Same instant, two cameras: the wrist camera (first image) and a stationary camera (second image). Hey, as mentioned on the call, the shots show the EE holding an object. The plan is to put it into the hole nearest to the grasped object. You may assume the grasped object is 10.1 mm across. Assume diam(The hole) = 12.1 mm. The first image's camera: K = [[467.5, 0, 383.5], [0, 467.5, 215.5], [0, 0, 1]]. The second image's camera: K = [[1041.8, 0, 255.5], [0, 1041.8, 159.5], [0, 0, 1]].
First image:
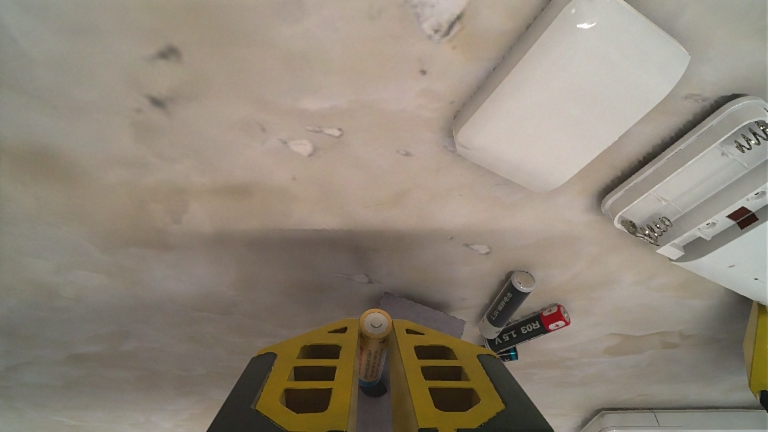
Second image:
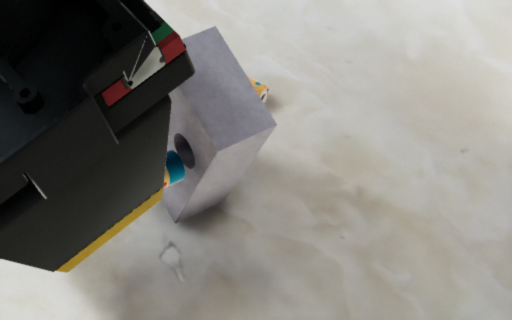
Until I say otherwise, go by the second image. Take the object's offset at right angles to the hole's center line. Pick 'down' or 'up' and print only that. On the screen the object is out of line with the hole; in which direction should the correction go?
up
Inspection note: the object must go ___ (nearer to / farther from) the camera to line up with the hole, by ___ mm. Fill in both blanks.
Farther from, 1 mm
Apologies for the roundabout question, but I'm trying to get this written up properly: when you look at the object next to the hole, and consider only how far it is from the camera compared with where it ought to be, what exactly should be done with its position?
Move it farther from the camera
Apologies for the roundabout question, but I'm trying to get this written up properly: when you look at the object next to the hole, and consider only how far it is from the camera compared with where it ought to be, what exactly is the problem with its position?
It's too close to the camera
